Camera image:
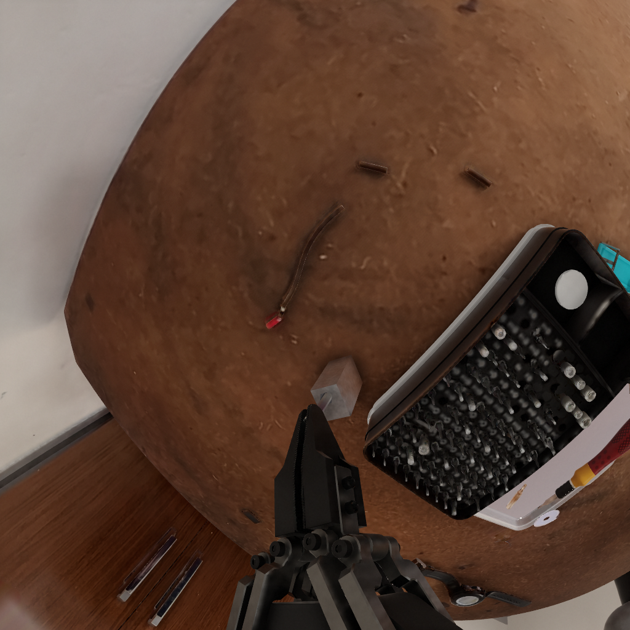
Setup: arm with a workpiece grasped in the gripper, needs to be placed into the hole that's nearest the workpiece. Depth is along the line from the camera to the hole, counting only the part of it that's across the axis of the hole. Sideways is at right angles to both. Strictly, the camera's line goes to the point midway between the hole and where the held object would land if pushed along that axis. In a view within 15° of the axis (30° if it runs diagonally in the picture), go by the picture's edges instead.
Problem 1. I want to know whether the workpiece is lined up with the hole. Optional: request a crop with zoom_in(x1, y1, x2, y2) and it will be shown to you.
zoom_in(280, 340, 380, 440)
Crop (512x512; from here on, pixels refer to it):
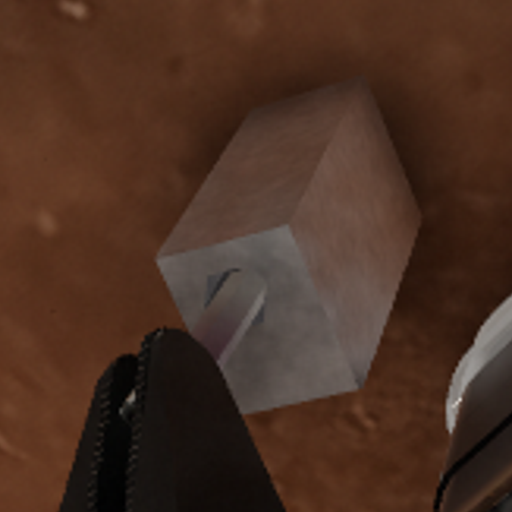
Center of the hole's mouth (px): (235, 299)
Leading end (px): (247, 286)
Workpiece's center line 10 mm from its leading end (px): (217, 333)
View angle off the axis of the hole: 33°
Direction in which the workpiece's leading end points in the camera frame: [0.34, -0.23, 0.91]
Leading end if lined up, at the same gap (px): (228, 313)
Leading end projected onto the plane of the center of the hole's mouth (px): (254, 273)
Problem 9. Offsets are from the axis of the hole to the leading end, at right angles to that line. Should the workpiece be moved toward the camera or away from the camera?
away from the camera
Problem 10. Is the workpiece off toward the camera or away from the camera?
toward the camera
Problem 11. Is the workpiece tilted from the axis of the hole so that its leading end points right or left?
Right
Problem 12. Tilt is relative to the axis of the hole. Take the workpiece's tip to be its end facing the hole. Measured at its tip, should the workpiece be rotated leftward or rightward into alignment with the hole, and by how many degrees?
Leftward, 3°
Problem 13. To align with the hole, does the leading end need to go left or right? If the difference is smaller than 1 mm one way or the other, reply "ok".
ok
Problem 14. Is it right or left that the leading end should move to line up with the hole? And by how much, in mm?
Left, 0.5 mm
